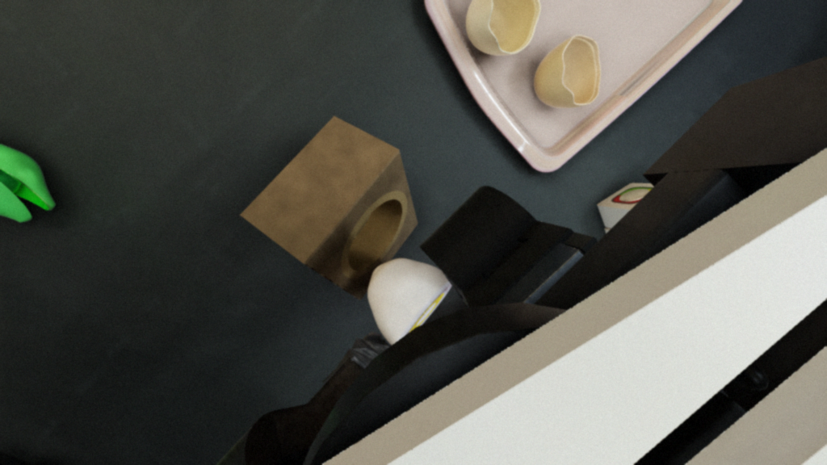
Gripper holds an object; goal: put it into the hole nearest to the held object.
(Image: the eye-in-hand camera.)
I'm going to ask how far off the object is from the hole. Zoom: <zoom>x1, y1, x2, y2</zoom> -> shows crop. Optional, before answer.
<zoom>250, 120, 480, 350</zoom>
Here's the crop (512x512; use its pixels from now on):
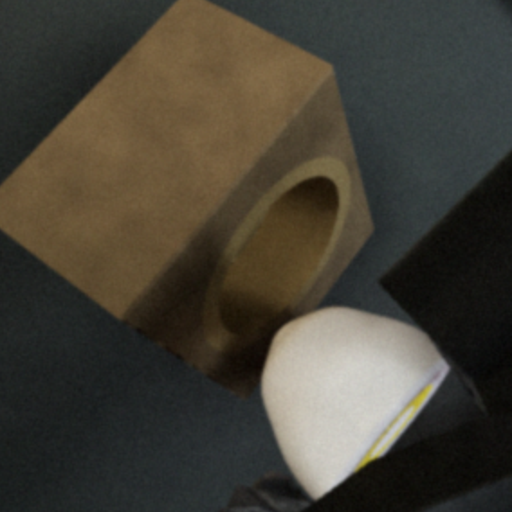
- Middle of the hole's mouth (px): (283, 257)
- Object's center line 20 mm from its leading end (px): (350, 393)
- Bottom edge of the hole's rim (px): (230, 333)
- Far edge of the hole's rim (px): (308, 278)
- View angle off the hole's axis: 66°
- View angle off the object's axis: 73°
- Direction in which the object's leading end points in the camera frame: [-0.74, -0.61, 0.28]
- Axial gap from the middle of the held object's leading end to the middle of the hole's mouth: 9.3 mm
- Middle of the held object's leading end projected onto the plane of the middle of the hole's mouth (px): (247, 307)
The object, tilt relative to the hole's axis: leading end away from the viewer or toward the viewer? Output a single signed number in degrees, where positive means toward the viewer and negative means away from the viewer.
3
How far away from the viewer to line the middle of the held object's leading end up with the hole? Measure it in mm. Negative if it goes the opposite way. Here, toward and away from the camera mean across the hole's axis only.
0.6
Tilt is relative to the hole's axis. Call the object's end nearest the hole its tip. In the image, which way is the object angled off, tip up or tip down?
Tip up
